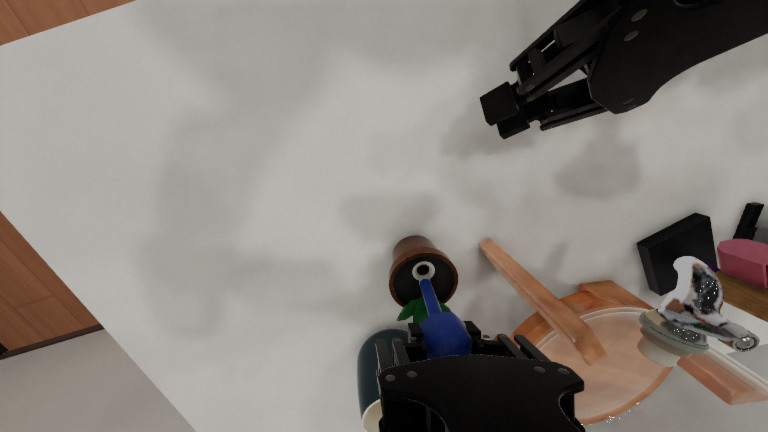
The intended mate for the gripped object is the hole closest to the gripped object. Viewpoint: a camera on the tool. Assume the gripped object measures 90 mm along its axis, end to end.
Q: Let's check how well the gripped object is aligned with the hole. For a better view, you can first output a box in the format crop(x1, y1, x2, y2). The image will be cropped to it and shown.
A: crop(380, 240, 480, 340)
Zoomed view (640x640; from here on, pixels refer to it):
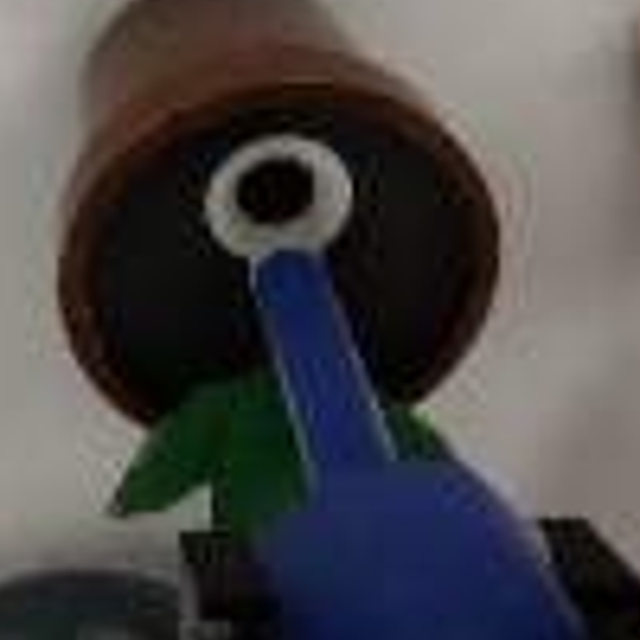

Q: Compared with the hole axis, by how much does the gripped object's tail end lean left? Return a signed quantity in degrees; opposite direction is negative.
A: 0

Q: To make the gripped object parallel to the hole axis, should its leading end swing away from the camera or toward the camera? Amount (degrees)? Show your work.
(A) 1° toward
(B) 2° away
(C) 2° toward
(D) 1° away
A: Leading end at [279, 251]
50 mm back along its center line: [358, 482]
If it were straight, that would be at [364, 493]
The difference has a component of 12.1 px toward the camera
At about 6.49 px/mm, that's 12.1 / 6.49 = 1.9 mm
Its tail end leans asin(1.9 / 50) = 2° that way, so its leading end points away from the camera
Final answer: C

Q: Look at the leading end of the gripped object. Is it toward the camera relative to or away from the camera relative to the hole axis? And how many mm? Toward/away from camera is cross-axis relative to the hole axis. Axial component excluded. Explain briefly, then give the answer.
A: Leading end at [279, 251], hole at [279, 201]
Gap along the axis ≈ 3.1 mm
Pushed straight in, it lands at [275, 239]
Its miss has a component of 35.1 px away from the camera
Scale that way ≈ 5.6 px/mm
Offset = 35.1 / 5.6 = 6.3 mm
Final answer: Away, 6.3 mm

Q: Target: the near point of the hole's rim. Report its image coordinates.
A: [264, 160]

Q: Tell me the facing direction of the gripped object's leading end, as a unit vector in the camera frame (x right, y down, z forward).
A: [-0.04, -0.32, 0.95]

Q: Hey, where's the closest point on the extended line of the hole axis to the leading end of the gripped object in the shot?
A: [283, 212]
